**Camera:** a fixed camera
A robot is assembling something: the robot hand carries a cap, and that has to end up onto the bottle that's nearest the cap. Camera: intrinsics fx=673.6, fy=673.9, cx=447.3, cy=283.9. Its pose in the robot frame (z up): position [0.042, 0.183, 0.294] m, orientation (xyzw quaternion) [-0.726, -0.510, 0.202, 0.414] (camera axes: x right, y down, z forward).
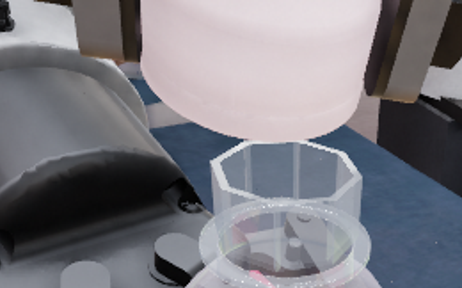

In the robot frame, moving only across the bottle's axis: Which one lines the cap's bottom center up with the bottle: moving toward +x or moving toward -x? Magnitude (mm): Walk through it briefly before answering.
Move to the right ≈ 4.8 mm, along [0.20, 0.98, 0.00]
Move further from the camera ≈ 7.4 mm, along [-0.98, 0.20, 0.00]
x: 4.8 × 0.2 + 7.4 × -0.98 = -6.3 mm
Final answer: 6.3 mm -x

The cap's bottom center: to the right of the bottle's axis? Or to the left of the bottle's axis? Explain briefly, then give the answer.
Bottom at (255, 71), bottle at (287, 168)
Gap along the axis ≈ 19.9 mm
Pushed straight on, it lands at (259, 188)
Its miss has a component of 28.5 px to the left
Scale that way ≈ 5.94 px/mm
Offset = 28.5 / 5.94 = 4.8 mm
Final answer: Left

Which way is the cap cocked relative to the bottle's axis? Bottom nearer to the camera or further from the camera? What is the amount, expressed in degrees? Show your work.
If it were straight, the cap would be seen about 71° from end-on
It's seen about 55° from end-on
Its rear end leans 71 - 55 = 16° nearer to the camera, so its bottom points further from the camera
Final answer: 16° further

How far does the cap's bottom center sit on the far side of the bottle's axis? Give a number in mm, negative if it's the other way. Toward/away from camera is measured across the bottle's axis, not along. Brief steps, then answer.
Bottom at (255, 71), bottle at (287, 168)
Gap along the axis ≈ 19.9 mm
Pushed straight on, it lands at (259, 188)
Its miss has a component of 20.0 px nearer to the camera
Scale that way ≈ 2.69 px/mm
Offset = 20.0 / 2.69 = 7.4 mm
Final answer: -7.4

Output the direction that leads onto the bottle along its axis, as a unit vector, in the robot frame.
[0.00, 0.00, -1.00]

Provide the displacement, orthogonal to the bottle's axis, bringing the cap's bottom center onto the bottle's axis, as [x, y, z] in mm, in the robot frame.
[-6.4, 6.2, 0.0]

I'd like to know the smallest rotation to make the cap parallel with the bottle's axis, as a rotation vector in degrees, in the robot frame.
[4, -17, 0]

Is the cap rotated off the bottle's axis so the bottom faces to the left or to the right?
Left

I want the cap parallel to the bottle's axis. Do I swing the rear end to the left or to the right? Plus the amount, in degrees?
7° left

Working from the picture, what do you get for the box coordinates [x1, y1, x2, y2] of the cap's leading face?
[139, 10, 359, 142]

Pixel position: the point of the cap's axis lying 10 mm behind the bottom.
(262, 11)

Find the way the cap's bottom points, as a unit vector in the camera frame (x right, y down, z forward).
[-0.30, 0.61, 0.73]

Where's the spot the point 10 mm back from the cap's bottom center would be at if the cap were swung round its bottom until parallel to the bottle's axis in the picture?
(253, 2)
